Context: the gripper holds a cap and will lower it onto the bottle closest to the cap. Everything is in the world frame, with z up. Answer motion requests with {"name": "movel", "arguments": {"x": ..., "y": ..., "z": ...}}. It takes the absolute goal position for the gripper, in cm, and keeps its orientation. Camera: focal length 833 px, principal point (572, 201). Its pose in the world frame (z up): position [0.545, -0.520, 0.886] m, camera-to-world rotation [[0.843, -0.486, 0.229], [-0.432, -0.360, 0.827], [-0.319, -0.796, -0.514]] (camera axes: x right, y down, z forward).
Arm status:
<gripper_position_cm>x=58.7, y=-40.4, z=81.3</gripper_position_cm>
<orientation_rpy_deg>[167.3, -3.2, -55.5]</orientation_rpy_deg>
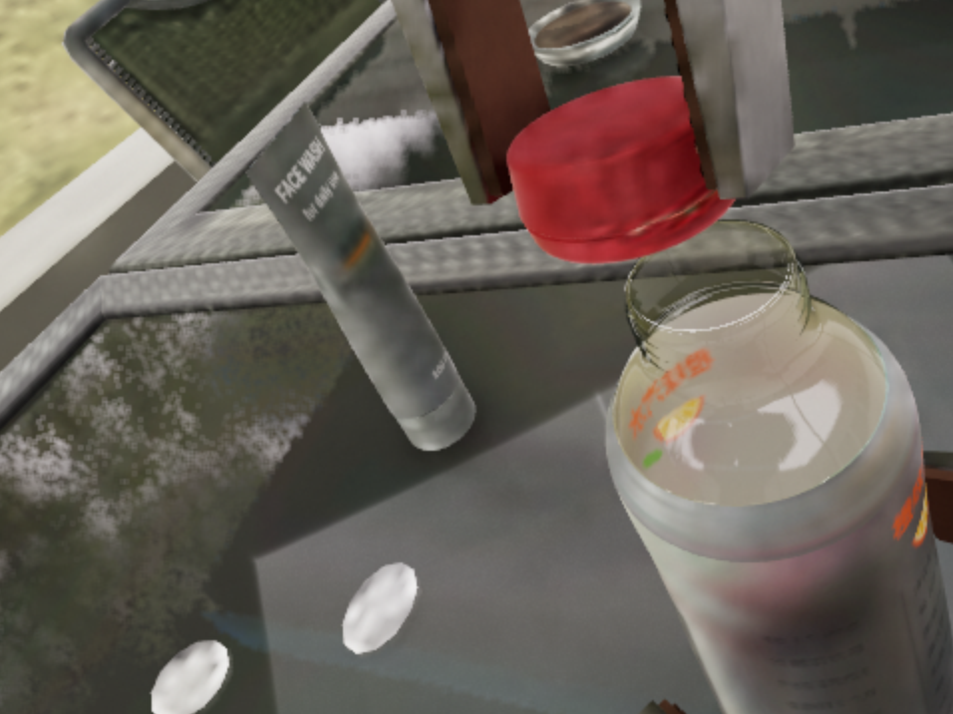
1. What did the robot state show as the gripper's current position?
x=58.7, y=-40.4, z=81.3

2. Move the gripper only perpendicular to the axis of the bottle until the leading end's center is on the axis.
{"name": "movel", "arguments": {"x": 59.1, "y": -41.6, "z": 81.3}}

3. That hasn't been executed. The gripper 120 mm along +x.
{"name": "movel", "arguments": {"x": 70.7, "y": -40.4, "z": 81.3}}
